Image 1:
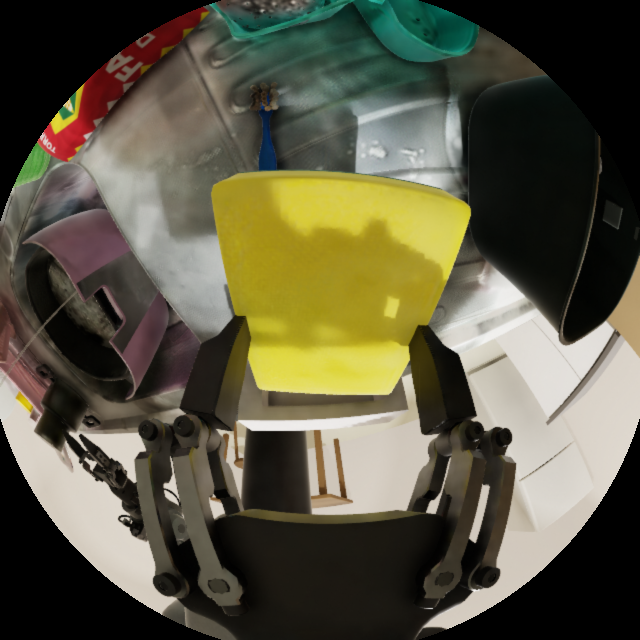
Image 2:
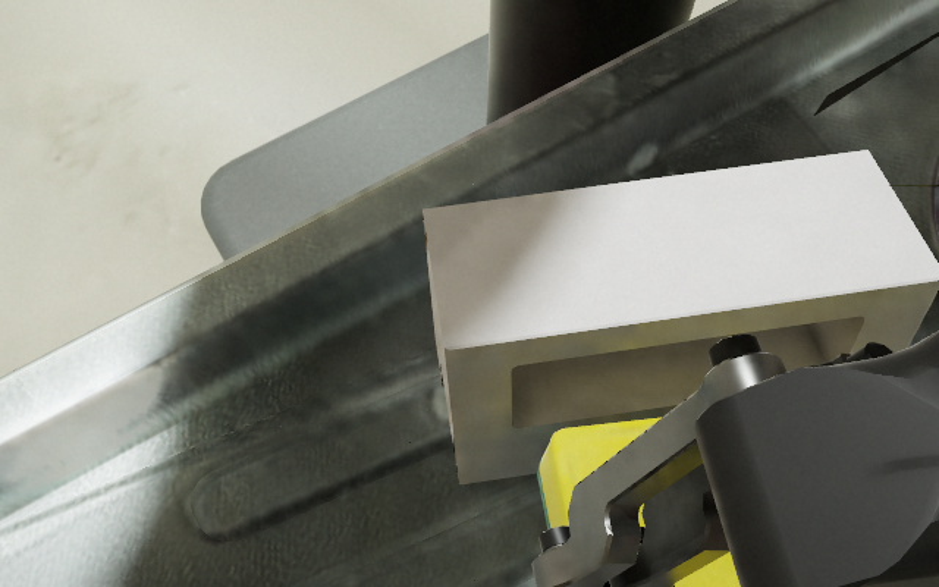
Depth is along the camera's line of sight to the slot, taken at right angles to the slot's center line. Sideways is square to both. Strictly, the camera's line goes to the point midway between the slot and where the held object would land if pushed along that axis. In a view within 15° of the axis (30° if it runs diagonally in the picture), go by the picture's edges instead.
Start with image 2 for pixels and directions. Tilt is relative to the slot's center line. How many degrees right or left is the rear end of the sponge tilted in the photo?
3° left.
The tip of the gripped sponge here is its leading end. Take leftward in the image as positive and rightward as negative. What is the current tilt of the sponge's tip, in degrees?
-3°
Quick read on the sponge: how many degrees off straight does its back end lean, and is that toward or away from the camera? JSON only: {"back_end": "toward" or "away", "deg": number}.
{"back_end": "away", "deg": 10}
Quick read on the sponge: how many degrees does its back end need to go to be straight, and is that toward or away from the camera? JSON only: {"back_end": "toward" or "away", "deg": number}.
{"back_end": "toward", "deg": 10}
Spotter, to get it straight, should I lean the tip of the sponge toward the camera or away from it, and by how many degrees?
Away from the camera, 10°
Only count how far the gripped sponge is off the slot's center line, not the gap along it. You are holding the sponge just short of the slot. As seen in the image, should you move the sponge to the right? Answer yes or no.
No
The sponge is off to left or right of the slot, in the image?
Right
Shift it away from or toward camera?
Away
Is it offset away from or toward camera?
Toward
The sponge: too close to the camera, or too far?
Too close
